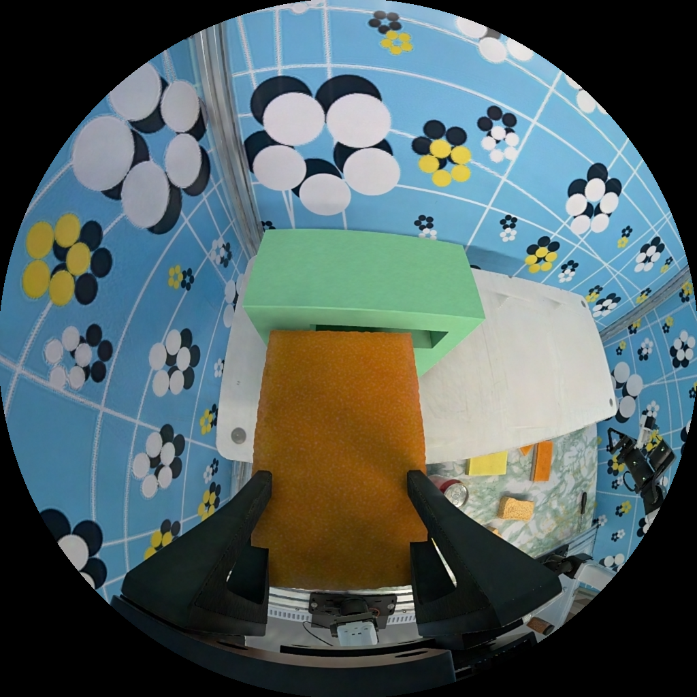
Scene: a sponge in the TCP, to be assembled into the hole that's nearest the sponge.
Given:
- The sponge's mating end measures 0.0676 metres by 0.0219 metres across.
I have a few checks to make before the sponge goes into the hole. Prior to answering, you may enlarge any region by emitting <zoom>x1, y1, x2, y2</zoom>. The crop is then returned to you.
<zoom>120, 200, 550, 630</zoom>
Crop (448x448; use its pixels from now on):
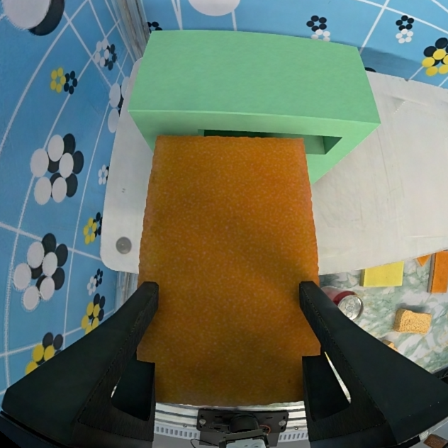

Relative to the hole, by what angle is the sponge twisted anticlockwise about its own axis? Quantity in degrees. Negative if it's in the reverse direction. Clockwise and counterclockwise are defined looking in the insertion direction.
1

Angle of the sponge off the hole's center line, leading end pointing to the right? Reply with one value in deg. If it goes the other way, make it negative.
-1

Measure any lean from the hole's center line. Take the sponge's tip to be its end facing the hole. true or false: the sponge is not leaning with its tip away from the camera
false

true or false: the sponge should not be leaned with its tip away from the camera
true

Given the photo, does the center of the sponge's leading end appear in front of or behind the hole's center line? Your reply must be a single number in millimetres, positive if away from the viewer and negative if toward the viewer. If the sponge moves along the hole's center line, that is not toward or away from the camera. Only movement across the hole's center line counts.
-1

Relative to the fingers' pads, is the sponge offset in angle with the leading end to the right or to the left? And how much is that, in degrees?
0°
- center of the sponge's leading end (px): [229, 147]
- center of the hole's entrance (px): [269, 143]
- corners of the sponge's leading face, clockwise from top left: [156, 134], [303, 137], [292, 158], [166, 156]
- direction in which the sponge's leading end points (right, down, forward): [0.00, -0.89, 0.46]
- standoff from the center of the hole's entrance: 3 mm
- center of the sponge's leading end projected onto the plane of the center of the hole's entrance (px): [229, 142]
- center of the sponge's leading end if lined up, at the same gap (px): [269, 148]
